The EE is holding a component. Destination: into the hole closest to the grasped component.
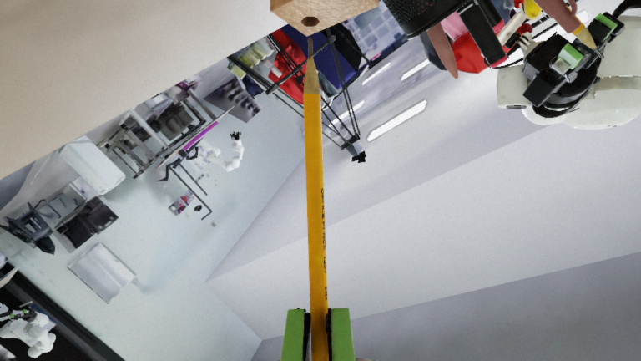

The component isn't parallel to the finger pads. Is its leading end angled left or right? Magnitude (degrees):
0°

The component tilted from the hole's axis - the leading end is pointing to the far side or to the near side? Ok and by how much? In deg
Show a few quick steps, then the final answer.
If it were straight, the component would be seen about 60° from end-on
It's seen about 65° from end-on
Its back end leans 65 - 60 = 5° to the far side, so its leading end points to the near side
So: 5° to the near side

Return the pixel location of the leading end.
(310, 37)

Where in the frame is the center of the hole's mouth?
(310, 21)

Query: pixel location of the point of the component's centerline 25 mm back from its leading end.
(311, 93)

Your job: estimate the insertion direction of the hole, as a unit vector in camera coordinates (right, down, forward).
[-0.04, -0.99, 0.17]

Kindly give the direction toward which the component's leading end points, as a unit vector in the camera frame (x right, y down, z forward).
[-0.03, -1.00, 0.08]

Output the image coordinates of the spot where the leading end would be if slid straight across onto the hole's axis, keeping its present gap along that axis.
(310, 39)

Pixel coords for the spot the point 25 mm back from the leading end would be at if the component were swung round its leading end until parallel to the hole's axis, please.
(311, 91)
